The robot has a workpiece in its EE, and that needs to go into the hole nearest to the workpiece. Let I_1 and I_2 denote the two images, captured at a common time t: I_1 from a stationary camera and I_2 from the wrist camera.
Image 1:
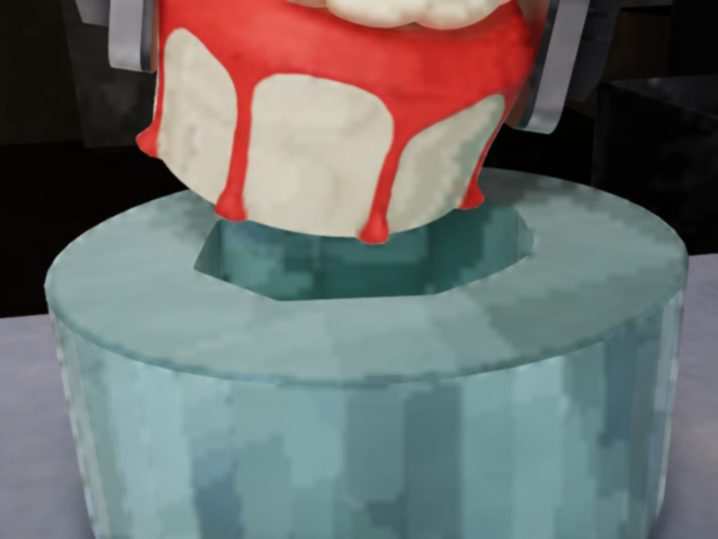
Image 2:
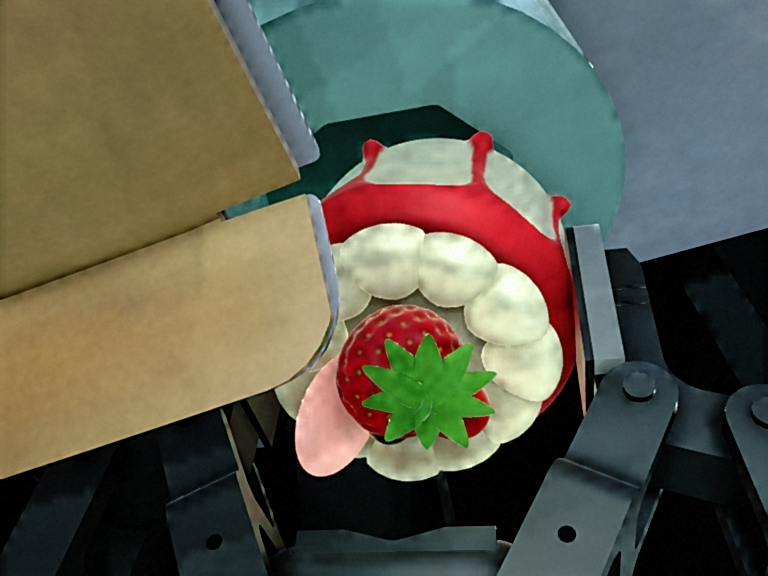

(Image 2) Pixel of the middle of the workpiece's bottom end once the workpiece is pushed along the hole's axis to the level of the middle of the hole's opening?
(419, 215)

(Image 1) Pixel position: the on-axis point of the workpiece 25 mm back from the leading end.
(343, 17)

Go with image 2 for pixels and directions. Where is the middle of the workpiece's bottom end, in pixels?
(433, 268)

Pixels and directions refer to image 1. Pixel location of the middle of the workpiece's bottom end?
(319, 139)

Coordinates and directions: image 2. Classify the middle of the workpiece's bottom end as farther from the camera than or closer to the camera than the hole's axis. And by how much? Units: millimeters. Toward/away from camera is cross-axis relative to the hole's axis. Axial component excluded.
Closer, 1.2 mm

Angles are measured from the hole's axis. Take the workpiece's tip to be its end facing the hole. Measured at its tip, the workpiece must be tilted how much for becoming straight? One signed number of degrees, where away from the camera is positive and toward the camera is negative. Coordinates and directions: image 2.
-18°

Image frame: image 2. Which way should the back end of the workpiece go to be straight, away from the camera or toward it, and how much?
Away from the camera, 18 degrees.

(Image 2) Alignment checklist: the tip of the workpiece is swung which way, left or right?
right

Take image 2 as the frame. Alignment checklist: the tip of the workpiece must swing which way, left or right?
left

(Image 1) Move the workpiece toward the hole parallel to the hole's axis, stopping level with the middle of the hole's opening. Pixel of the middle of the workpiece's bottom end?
(325, 238)

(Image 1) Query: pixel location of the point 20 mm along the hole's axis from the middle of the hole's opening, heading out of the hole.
(359, 138)

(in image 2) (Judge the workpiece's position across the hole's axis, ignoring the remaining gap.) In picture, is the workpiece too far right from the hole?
Yes

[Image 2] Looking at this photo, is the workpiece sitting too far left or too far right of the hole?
It's sitting too far right.

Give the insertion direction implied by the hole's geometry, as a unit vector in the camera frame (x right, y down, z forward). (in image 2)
[-0.13, -0.69, 0.71]

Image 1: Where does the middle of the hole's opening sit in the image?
(364, 234)

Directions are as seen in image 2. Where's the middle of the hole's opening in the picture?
(390, 226)

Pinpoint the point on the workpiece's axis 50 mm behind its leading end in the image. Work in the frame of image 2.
(409, 391)

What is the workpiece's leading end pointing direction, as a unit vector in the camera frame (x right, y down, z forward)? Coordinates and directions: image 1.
[-0.20, 0.77, 0.60]

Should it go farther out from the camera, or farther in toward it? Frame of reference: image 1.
Farther out from the camera, 1.6 mm.

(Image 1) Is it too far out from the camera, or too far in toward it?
Too far in toward the camera, 1.6 mm.
